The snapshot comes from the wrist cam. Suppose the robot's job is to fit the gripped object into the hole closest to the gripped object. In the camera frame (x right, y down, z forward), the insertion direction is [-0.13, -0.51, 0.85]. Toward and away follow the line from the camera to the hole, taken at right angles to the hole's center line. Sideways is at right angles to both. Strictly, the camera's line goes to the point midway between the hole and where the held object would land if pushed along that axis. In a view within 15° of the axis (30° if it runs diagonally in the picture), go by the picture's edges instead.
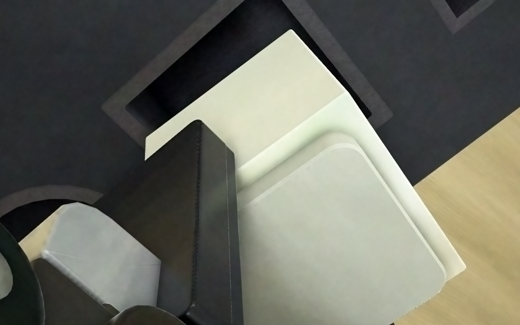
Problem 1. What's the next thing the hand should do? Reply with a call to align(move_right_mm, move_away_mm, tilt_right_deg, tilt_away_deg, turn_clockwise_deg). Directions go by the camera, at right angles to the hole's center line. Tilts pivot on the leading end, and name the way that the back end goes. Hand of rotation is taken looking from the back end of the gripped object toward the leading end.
align(0.2, -0.5, 0, 6, -4)
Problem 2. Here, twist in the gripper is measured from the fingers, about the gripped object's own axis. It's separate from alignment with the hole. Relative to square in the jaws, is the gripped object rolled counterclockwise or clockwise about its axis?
Clockwise
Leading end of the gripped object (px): (267, 151)
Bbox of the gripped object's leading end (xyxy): [144, 27, 384, 258]
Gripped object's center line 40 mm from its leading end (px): (312, 261)
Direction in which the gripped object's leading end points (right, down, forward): [-0.09, -0.43, 0.90]
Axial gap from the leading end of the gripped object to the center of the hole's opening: 17.7 mm
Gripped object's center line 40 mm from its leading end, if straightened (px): (323, 283)
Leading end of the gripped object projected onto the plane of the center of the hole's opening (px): (251, 113)
